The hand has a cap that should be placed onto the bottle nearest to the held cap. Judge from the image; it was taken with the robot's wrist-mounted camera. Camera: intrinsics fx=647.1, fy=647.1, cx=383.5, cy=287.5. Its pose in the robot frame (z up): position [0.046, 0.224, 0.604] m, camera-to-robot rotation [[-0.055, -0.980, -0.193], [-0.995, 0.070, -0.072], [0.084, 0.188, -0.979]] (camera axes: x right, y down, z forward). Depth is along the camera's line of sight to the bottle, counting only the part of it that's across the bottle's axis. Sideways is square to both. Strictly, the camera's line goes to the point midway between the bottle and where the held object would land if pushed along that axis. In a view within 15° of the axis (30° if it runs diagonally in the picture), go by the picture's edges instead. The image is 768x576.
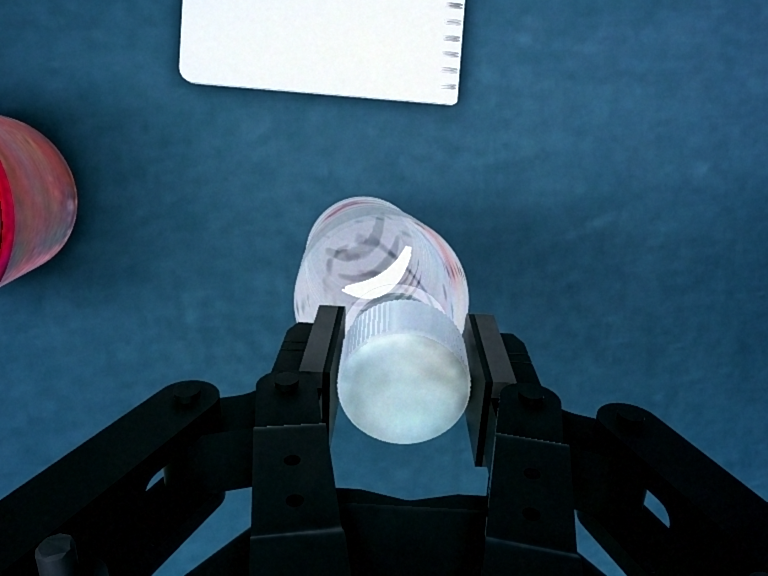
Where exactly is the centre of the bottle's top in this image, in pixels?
x=396, y=339
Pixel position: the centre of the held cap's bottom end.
x=403, y=355
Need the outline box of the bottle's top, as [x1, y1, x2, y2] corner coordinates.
[340, 285, 451, 391]
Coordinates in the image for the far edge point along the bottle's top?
x=415, y=388
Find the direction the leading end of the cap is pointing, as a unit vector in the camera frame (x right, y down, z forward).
[0.02, -0.40, 0.92]
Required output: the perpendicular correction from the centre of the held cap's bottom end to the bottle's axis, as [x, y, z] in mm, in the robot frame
[0.2, 0.3, 0.0]
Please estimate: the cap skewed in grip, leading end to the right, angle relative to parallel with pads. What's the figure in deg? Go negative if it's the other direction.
0
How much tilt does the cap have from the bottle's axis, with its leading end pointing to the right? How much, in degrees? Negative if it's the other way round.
10
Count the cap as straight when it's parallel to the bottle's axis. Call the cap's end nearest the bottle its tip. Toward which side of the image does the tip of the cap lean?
Right
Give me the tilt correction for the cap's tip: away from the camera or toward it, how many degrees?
Away from the camera, 10°
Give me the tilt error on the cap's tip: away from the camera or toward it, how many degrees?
Toward the camera, 10°
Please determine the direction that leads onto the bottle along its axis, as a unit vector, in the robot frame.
[0.00, 0.00, -1.00]
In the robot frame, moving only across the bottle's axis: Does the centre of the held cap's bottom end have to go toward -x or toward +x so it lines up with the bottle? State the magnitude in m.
0.000 m
